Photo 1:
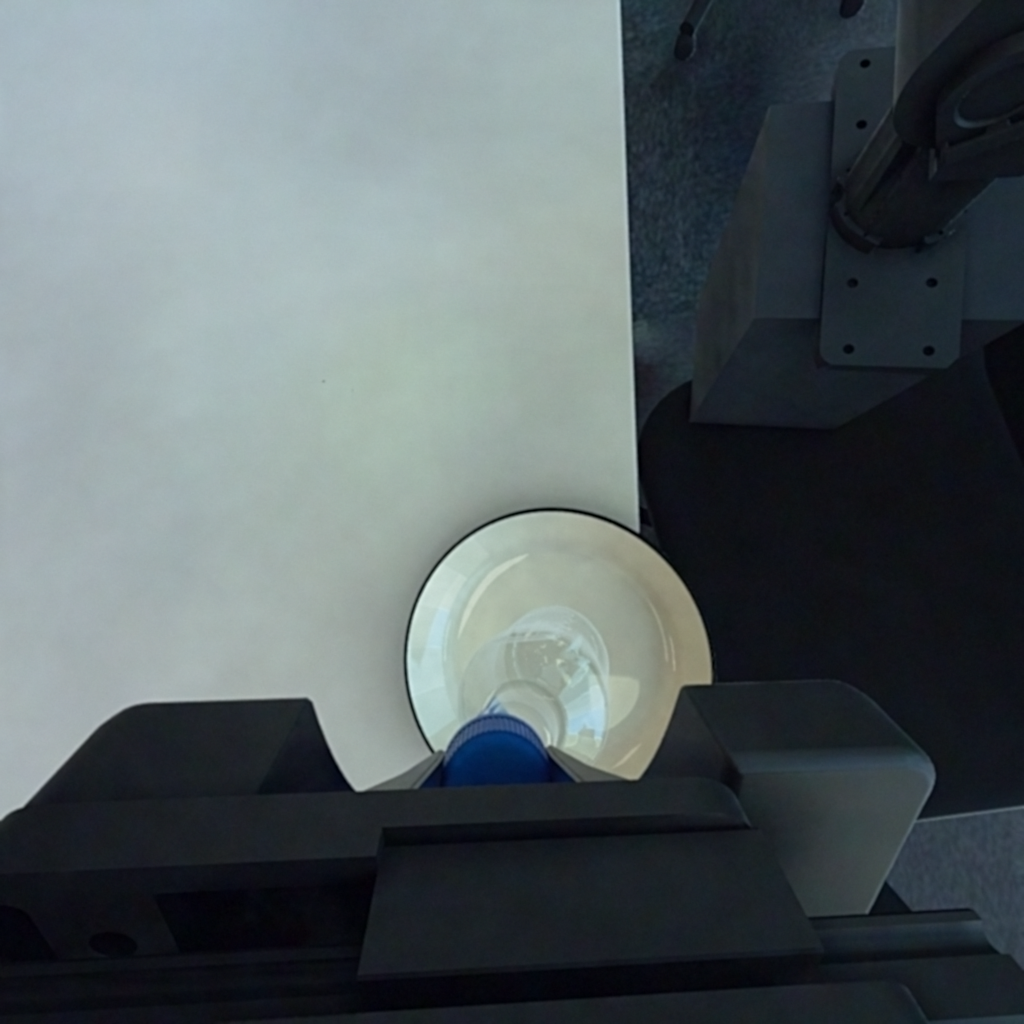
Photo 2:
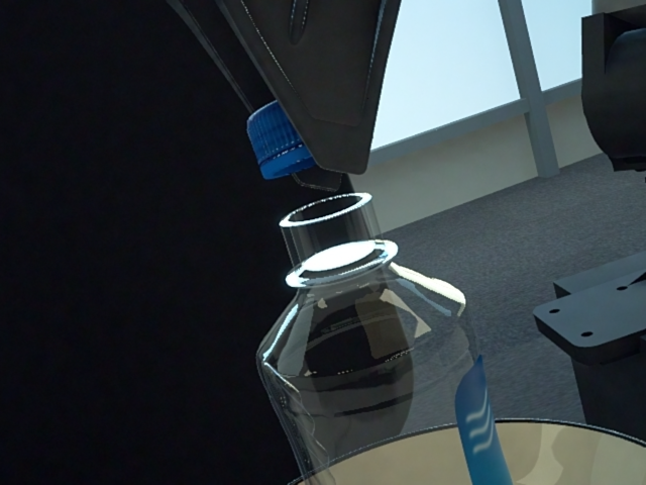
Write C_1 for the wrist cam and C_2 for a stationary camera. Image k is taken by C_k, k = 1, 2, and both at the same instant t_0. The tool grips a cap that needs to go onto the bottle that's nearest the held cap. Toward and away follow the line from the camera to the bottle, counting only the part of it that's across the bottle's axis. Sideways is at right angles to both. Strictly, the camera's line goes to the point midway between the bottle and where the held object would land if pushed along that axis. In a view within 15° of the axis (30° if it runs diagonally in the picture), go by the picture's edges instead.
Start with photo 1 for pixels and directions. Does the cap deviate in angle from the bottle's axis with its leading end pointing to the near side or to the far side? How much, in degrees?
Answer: Far side, 8 deg
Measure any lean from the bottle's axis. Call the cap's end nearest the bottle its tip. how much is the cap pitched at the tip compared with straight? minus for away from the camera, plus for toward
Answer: -8°
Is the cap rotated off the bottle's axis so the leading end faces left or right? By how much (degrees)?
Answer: Left, 12 deg
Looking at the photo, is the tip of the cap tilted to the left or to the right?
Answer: To the left.
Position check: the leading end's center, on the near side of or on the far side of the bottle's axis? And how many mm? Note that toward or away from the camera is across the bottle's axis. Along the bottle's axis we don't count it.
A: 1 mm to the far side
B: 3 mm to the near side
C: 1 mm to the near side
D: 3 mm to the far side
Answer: D
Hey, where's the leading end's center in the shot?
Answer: (495, 767)
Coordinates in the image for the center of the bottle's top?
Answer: (513, 742)
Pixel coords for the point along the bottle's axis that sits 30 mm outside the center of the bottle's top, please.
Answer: (492, 785)
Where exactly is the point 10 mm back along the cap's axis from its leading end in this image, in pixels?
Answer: (496, 782)
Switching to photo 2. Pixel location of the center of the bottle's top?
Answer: (324, 208)
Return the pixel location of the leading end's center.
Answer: (319, 158)
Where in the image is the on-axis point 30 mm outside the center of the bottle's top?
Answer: (293, 104)
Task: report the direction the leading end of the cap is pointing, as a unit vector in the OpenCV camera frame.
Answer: [0.35, 0.94, 0.00]
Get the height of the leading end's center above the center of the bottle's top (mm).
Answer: 14 mm
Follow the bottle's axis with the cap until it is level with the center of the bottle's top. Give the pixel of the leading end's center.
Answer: (333, 207)
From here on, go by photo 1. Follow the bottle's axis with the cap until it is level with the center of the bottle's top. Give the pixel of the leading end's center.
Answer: (505, 748)
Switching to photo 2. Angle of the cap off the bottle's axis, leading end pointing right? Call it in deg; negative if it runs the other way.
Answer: 4
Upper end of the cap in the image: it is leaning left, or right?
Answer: left
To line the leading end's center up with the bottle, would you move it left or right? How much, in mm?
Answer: Left, 3 mm
